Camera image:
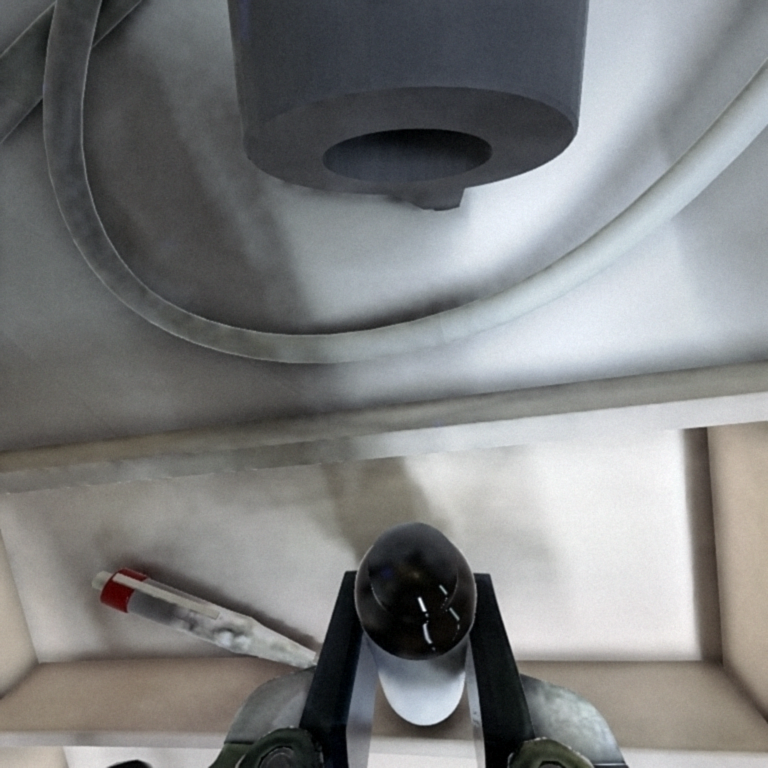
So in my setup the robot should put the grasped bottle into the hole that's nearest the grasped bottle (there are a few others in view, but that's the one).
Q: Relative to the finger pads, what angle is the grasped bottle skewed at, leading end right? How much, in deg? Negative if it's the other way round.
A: +1
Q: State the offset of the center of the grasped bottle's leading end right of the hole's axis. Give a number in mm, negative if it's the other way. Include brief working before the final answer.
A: Leading end at (412, 562), hole at (406, 161)
Gap along the axis ≈ 66.8 mm
Pushed straight in, it lands at (408, 144)
Its miss has a component of 2.1 px right
Scale that way ≈ 6.89 px/mm
Offset = 2.1 / 6.89 = 0.3 mm
Answer: +0.3
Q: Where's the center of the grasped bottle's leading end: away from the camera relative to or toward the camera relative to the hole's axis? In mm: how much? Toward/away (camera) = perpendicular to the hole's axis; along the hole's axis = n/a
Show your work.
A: Leading end at (412, 562), hole at (406, 161)
Gap along the axis ≈ 66.8 mm
Pushed straight in, it lands at (408, 144)
Its miss has a component of 16.4 px toward the camera
Scale that way ≈ 2.22 px/mm
Offset = 16.4 / 2.22 = 7.4 mm
Answer: Toward, 7.4 mm
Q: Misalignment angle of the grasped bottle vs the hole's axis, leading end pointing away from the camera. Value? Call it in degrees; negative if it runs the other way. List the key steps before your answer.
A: If it were straight, the grasped bottle would be seen about 129° from end-on
It's seen about 155° from end-on
Its rear end leans 155 - 129 = 26° away from the camera, so its leading end points toward the camera
Answer: -26
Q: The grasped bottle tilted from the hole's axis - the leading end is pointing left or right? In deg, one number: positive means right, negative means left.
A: -2
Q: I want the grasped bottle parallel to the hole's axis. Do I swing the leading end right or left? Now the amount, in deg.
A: Right, 2°
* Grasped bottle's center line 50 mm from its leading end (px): (420, 652)
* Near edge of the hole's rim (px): (405, 128)
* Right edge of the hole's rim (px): (491, 156)
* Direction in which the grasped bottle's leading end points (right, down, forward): [-0.09, -0.76, -0.64]
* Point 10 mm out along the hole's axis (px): (407, 229)
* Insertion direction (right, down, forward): [-0.03, -0.97, -0.25]
